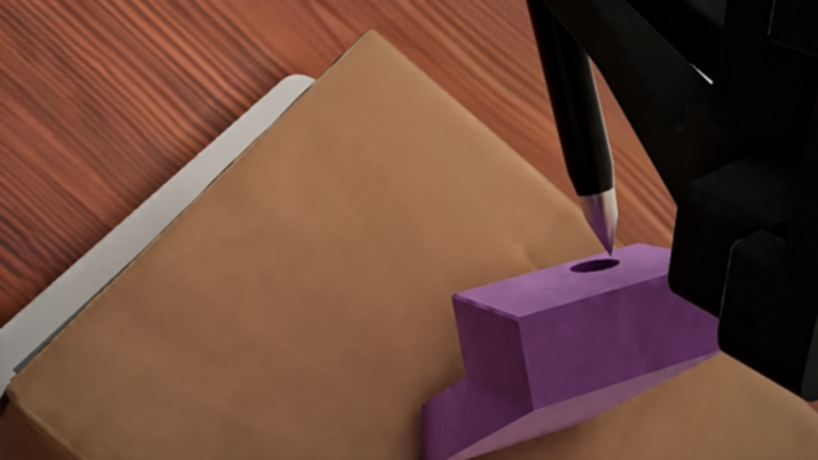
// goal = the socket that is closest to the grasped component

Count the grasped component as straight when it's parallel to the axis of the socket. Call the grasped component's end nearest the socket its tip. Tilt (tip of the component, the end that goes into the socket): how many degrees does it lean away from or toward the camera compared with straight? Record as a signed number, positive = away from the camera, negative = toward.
4°
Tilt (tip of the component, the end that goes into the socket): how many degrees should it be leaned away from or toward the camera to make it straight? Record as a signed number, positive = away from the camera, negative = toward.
-4°
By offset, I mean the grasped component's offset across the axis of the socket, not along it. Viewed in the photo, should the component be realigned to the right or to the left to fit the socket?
Left
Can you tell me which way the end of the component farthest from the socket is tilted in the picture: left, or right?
Left
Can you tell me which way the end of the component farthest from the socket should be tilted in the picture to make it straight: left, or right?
Right
